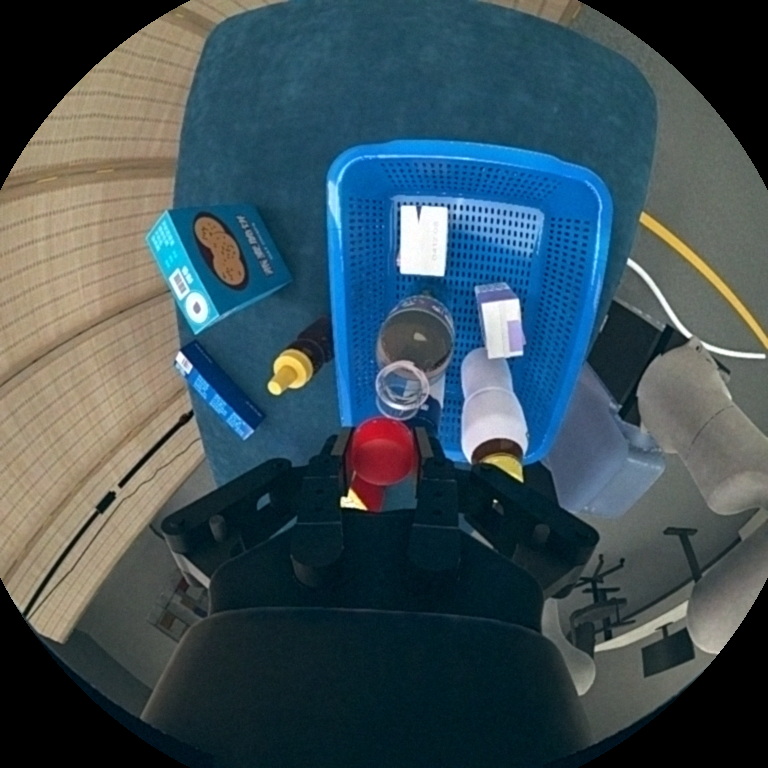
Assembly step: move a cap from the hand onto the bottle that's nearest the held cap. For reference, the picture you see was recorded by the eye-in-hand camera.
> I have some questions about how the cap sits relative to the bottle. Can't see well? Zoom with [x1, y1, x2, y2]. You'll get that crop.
[320, 370, 450, 500]
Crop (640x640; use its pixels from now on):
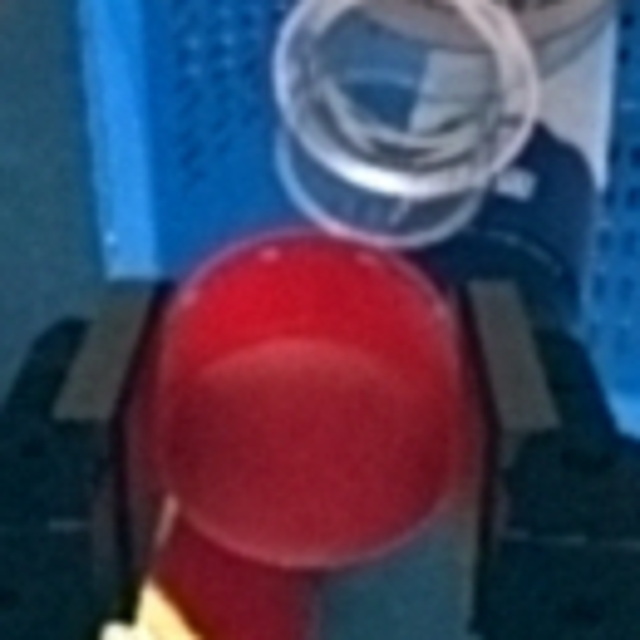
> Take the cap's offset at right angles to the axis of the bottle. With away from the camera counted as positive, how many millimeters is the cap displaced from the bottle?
8 mm
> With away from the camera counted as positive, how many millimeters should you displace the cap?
-8 mm
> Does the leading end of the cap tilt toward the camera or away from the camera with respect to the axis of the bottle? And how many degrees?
Away, 12 degrees
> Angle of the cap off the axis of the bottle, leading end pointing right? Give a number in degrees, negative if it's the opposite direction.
-9
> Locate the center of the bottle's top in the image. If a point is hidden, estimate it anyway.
(380, 161)
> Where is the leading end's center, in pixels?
(310, 360)
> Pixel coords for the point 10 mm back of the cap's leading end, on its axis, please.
(308, 415)
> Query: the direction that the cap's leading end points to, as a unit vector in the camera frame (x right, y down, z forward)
[0.01, -0.37, 0.93]
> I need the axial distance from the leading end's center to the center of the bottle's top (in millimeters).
26 mm
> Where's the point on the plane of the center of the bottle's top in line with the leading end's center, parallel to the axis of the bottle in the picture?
(358, 213)
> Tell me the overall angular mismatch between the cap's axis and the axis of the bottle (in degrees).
15 degrees
